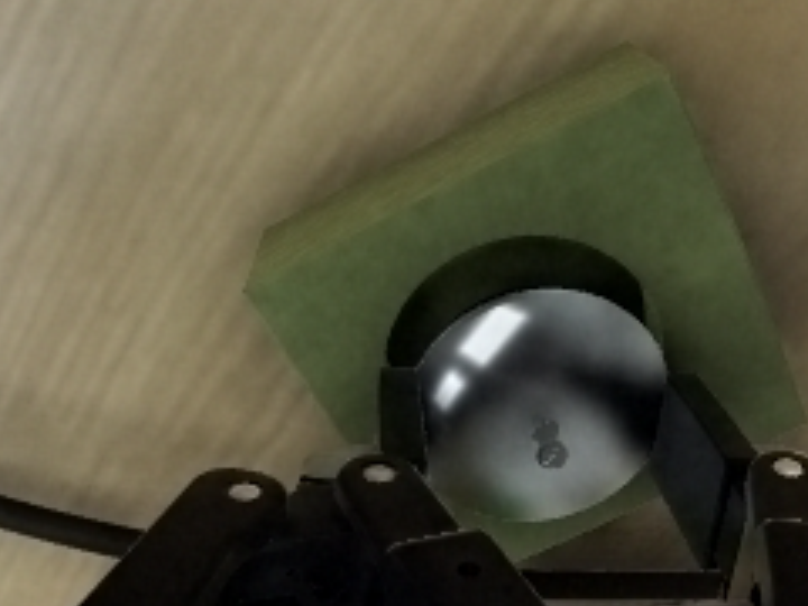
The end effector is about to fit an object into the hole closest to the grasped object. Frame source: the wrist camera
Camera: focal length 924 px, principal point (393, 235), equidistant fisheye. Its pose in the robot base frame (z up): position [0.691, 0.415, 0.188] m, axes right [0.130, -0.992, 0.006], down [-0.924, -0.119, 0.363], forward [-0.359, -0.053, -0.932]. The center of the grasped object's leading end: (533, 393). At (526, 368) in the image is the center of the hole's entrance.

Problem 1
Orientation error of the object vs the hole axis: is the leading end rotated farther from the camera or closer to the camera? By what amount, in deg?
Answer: 1° farther
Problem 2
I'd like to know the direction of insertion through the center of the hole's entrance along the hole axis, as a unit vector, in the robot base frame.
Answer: [0.00, 0.00, -1.00]
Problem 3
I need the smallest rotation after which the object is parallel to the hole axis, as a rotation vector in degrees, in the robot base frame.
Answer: [-1, -2, 0]
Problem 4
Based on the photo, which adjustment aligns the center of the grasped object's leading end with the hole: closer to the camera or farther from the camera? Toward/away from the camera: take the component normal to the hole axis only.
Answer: Closer
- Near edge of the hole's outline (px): (491, 241)
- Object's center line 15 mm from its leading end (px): (545, 434)
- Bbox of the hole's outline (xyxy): [383, 235, 663, 482]
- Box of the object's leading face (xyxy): [415, 285, 647, 489]
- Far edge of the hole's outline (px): (555, 476)
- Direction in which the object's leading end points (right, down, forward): [-0.02, -0.34, 0.94]
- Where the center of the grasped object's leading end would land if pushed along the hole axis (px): (531, 388)
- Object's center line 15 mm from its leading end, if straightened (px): (544, 436)
